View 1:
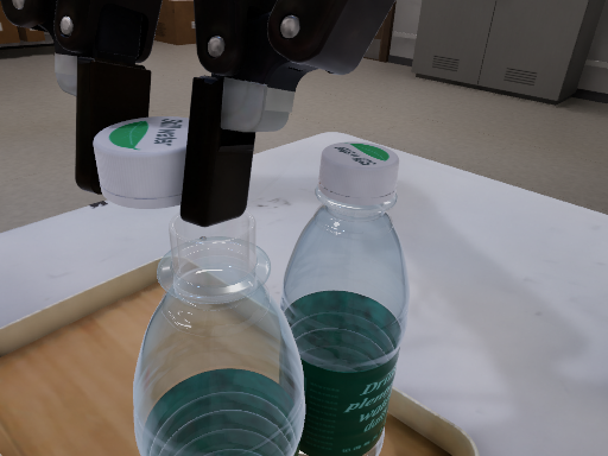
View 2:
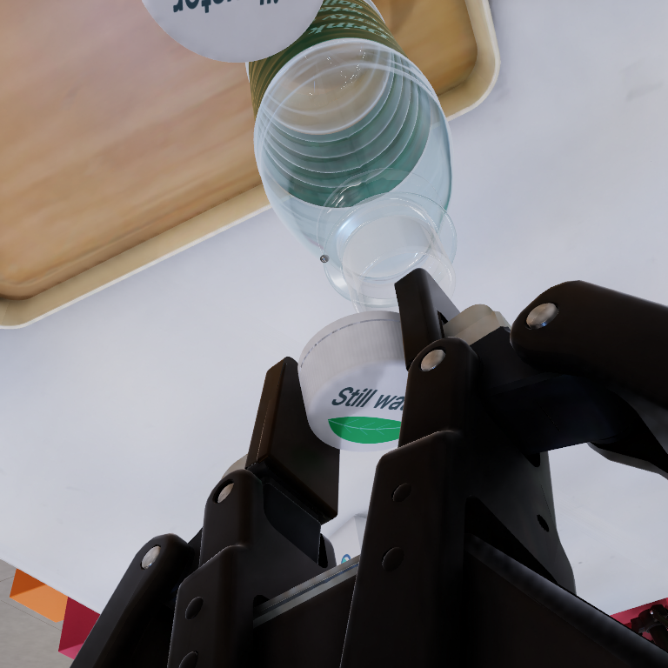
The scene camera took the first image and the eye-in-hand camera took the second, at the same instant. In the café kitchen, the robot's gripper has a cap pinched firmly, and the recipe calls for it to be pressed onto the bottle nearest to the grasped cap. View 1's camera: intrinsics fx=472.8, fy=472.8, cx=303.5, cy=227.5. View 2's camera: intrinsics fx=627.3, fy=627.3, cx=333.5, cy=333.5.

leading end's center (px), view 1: (161, 183)
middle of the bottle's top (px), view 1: (212, 221)
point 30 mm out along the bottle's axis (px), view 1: (207, 121)
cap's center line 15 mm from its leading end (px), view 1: (153, 133)
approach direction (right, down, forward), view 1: [-0.05, 0.87, 0.49]
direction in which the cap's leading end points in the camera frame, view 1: [-0.01, 0.86, 0.51]
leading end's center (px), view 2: (366, 361)
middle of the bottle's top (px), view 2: (404, 292)
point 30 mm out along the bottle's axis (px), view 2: (438, 383)
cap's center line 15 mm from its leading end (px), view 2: (379, 410)
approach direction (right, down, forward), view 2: [-0.14, -0.66, 0.74]
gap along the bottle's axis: 9.6 mm
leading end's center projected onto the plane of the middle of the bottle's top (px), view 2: (359, 334)
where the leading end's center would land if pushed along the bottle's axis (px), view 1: (164, 212)

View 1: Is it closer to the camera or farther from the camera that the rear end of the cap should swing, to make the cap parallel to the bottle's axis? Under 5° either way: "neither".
neither

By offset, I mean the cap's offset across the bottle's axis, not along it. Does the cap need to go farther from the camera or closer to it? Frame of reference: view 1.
Closer to the camera, by 8.0 mm.

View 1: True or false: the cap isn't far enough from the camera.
False

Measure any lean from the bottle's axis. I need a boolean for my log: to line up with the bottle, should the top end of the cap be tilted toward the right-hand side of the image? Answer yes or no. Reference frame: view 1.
yes

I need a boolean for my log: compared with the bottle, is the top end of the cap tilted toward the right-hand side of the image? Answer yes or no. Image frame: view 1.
no

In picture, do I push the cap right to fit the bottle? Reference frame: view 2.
Yes

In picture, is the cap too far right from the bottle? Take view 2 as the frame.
No
